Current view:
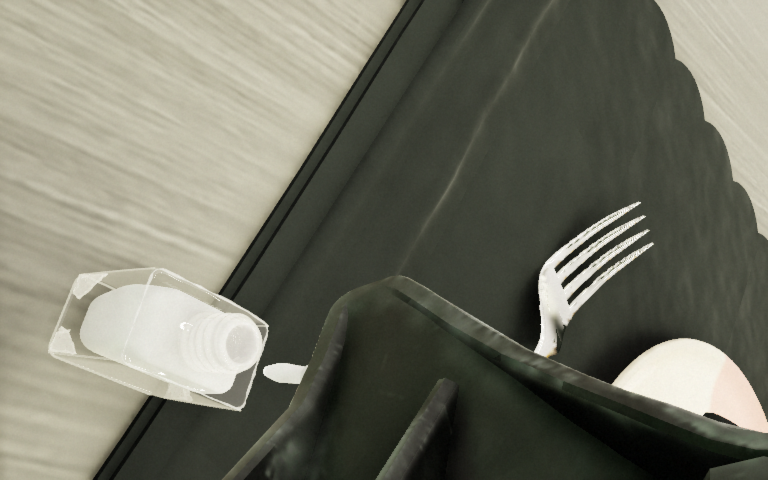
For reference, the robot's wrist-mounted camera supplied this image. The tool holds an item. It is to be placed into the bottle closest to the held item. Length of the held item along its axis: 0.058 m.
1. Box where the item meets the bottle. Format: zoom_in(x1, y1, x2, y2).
zoom_in(180, 300, 320, 440)
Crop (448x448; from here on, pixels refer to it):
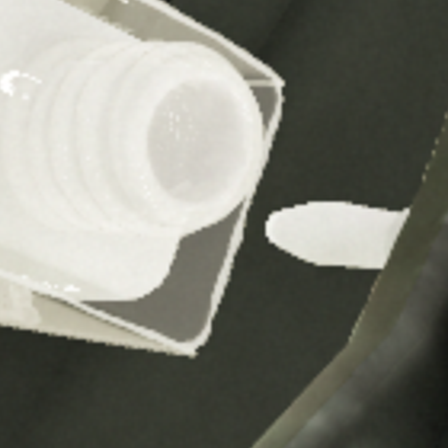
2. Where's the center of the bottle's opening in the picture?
[199, 141]
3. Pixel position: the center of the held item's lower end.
[281, 227]
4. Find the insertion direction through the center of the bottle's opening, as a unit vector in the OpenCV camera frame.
[-0.73, 0.04, 0.69]
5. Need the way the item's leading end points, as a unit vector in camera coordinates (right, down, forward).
[-0.71, 0.02, 0.70]
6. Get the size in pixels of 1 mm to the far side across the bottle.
13.3
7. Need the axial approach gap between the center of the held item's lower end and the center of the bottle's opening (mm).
3.1 mm
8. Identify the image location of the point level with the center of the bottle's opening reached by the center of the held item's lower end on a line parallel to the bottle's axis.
[249, 224]
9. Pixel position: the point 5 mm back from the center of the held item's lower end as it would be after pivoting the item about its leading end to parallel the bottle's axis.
[335, 231]
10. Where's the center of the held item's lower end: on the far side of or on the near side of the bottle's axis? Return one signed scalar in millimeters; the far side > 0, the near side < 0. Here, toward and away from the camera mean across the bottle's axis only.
4.3
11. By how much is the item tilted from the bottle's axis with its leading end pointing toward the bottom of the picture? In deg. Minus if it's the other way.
-1
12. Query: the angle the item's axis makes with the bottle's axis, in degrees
2°
